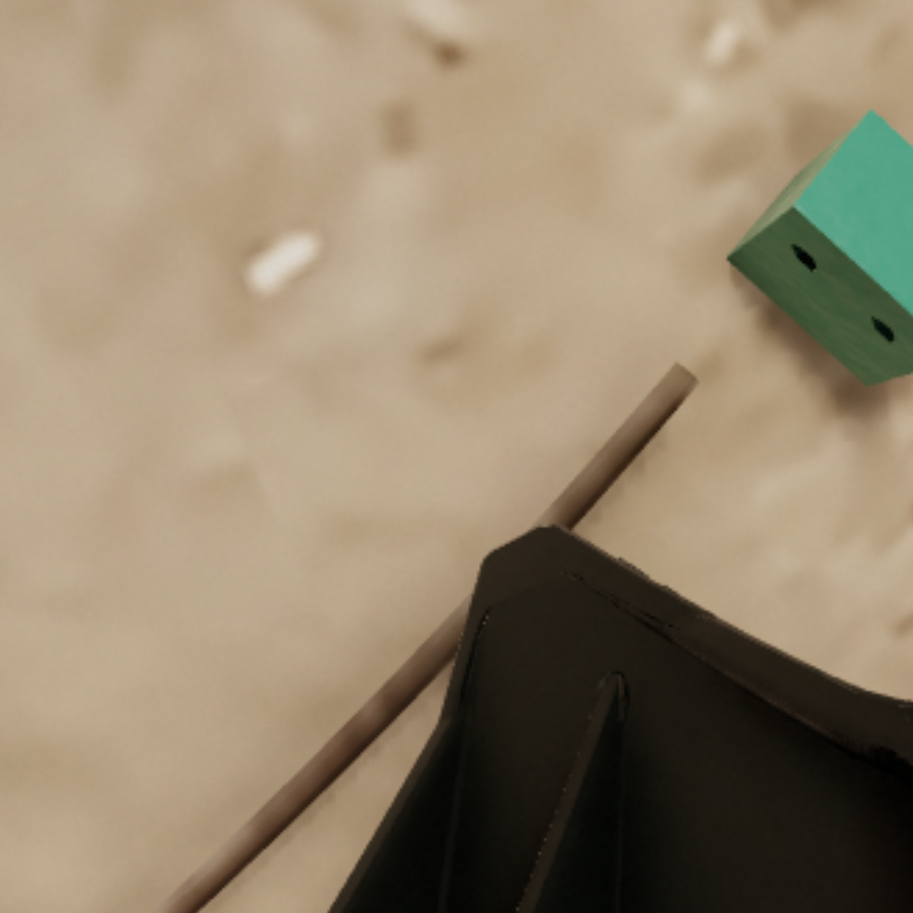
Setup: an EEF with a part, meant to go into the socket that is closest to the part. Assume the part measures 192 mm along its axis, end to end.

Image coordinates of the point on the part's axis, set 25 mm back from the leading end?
[565, 516]
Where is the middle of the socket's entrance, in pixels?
[803, 256]
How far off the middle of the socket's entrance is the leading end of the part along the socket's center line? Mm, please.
23.6 mm
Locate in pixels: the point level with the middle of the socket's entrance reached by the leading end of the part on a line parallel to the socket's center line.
[794, 249]
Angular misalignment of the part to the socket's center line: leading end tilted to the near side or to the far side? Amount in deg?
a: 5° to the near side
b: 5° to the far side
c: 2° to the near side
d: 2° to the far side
a
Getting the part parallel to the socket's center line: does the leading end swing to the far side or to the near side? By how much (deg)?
Far side, 5°
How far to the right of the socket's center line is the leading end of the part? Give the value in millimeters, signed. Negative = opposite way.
-1.7
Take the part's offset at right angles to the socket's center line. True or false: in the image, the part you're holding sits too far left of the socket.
True
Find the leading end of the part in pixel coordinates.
[690, 374]
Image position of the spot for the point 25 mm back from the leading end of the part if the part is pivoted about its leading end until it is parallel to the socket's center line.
[566, 516]
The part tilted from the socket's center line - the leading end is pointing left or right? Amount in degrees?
0°
